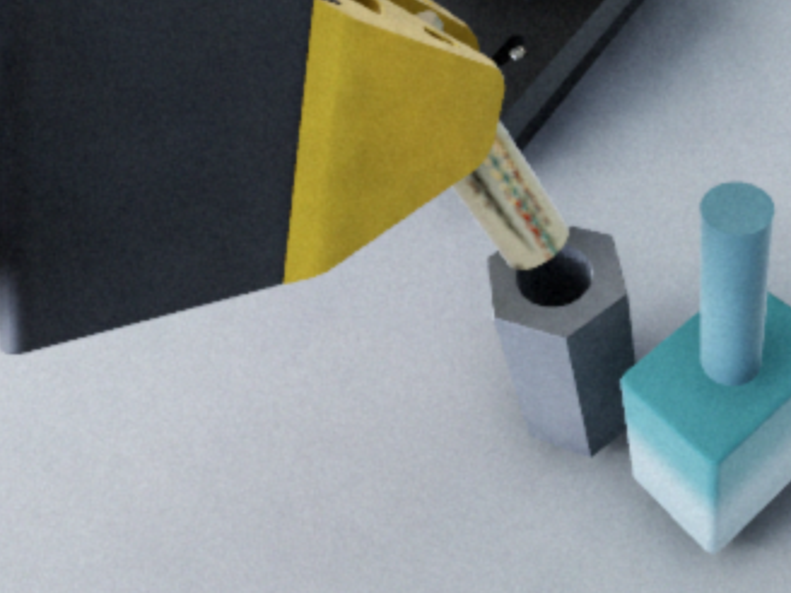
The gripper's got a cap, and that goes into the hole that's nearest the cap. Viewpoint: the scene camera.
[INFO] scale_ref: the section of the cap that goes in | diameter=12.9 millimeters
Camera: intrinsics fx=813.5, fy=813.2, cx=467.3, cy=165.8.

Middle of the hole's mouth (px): (554, 275)
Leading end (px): (537, 243)
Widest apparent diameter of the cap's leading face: 71 px
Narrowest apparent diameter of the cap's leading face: 38 px
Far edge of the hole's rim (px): (547, 245)
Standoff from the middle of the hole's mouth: 6.1 mm
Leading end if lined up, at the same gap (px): (549, 253)

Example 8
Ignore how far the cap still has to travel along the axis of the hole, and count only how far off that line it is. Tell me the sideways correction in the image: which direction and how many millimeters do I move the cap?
Right, 1.8 mm

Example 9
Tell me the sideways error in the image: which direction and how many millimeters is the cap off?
Left, 1.8 mm

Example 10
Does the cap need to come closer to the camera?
Yes.

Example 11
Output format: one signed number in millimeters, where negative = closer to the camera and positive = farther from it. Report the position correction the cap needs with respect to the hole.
-2.8

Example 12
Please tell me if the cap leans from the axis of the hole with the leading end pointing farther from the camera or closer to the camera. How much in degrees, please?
16 deg closer
